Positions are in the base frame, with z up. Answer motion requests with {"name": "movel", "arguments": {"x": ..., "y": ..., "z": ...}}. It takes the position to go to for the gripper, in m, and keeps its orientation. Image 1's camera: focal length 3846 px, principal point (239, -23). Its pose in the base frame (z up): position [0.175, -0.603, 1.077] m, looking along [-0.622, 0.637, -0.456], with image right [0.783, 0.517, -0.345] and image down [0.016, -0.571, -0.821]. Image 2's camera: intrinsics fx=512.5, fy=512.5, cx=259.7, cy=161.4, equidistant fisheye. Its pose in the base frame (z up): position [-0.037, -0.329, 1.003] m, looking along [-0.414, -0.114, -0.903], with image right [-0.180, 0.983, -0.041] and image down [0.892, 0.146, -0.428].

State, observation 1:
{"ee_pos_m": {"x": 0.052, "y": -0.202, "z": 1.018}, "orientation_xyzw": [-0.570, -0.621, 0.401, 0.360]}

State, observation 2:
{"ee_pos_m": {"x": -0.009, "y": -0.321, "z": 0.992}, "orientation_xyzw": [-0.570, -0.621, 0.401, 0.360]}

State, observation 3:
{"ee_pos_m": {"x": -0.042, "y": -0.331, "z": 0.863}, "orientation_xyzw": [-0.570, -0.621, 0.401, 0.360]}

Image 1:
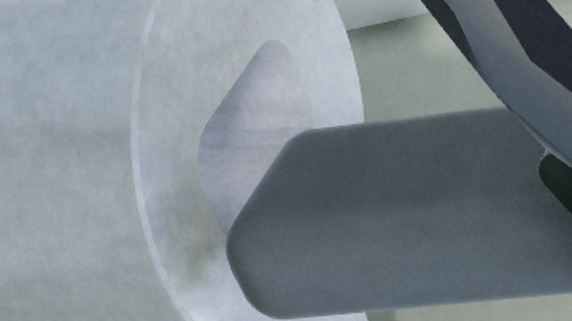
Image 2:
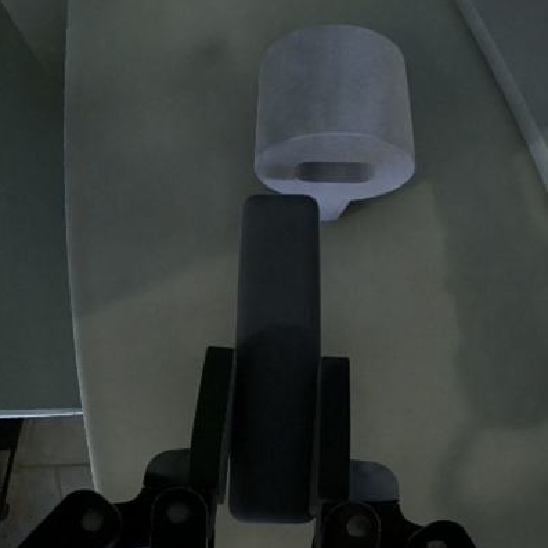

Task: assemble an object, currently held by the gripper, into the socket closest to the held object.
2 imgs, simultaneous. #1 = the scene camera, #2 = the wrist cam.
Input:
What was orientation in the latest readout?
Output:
[-0.570, -0.621, 0.401, 0.360]
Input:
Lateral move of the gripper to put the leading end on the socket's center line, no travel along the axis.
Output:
{"name": "movel", "arguments": {"x": -0.044, "y": -0.314, "z": 0.863}}
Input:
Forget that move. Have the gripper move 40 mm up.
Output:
{"name": "movel", "arguments": {"x": -0.042, "y": -0.331, "z": 0.903}}
